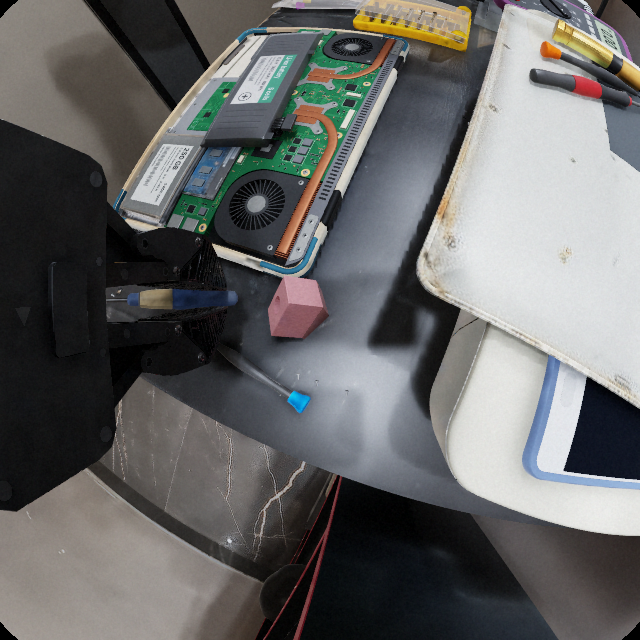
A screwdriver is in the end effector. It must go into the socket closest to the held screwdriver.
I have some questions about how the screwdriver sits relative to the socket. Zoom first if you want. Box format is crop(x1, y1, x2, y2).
crop(160, 230, 290, 360)
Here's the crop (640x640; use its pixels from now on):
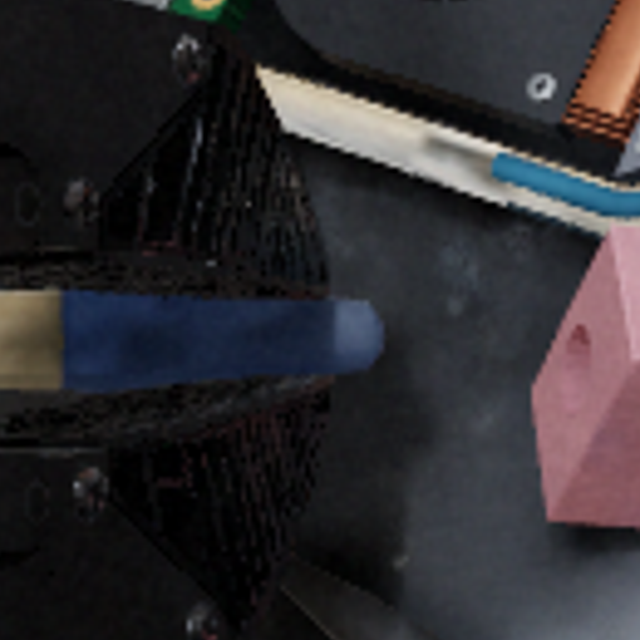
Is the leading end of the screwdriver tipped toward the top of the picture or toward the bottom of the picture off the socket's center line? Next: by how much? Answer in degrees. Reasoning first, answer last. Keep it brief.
Leading end at [381, 336]
50 mm back along its center line: [17, 340]
If it were straight, that would be at [20, 297]
The difference has a component of 42.8 px toward the bottom of the picture
At about 7.7 px/mm, that's 42.8 / 7.7 = 5.6 mm
Its back end leans asin(5.6 / 50) = 6° that way, so its leading end points toward the top of the picture
Final answer: 6 deg up
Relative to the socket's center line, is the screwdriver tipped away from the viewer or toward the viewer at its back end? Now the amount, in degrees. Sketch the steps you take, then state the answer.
If it were straight, the screwdriver would be seen about 79° from end-on
It's seen about 76° from end-on
Its back end leans 79 - 76 = 3° toward the viewer, so its leading end points away from the viewer
Final answer: 3 deg toward
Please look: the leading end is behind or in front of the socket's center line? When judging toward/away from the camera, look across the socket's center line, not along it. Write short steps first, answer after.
Leading end at [381, 336], socket at [575, 371]
Gap along the axis ≈ 26.0 mm
Pushed straight in, it lands at [558, 355]
Its miss has a component of 18.1 px away from the viewer
Scale that way ≈ 2.2 px/mm
Offset = 18.1 / 2.2 = 8.2 mm
Final answer: Behind
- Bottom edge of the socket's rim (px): [569, 419]
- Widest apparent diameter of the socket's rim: 94 px
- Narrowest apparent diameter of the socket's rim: 29 px
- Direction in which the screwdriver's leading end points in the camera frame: [0.87, -0.03, 0.49]
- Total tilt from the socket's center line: 7 deg
